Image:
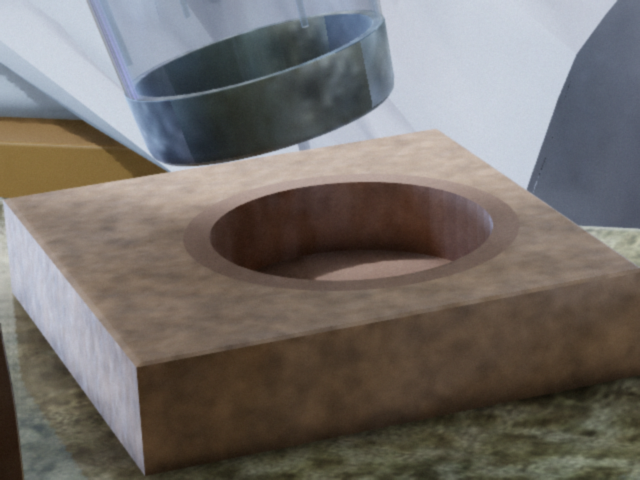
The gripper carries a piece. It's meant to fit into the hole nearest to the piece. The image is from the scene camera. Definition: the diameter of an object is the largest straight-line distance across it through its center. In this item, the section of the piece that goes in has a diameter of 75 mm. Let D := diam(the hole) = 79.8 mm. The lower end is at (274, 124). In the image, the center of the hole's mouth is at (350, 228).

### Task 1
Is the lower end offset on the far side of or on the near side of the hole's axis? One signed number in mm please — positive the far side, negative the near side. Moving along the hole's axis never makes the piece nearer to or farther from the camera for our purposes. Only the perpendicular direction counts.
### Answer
4.1
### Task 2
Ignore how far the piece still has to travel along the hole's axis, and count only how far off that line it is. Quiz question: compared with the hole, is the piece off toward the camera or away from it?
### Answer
Away from it
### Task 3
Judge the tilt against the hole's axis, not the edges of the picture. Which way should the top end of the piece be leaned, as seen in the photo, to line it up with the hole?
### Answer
Right
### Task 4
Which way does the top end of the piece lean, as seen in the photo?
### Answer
Left
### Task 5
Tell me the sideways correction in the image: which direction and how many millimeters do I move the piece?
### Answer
Right, 20.0 mm
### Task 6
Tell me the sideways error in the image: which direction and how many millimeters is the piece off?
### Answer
Left, 20.0 mm
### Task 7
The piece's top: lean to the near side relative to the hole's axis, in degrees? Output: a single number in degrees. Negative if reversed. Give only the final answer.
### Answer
-4
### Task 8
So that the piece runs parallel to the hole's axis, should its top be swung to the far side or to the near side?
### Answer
Near side
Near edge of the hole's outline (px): (355, 280)
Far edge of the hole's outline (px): (346, 182)
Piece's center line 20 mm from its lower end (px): (254, 56)
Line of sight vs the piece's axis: 77 degrees
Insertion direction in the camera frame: [0.05, 0.94, 0.35]
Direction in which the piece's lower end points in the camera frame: [0.27, 0.92, 0.27]
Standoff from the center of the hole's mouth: 30.6 mm
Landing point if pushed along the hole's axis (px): (280, 227)
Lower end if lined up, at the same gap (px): (346, 125)
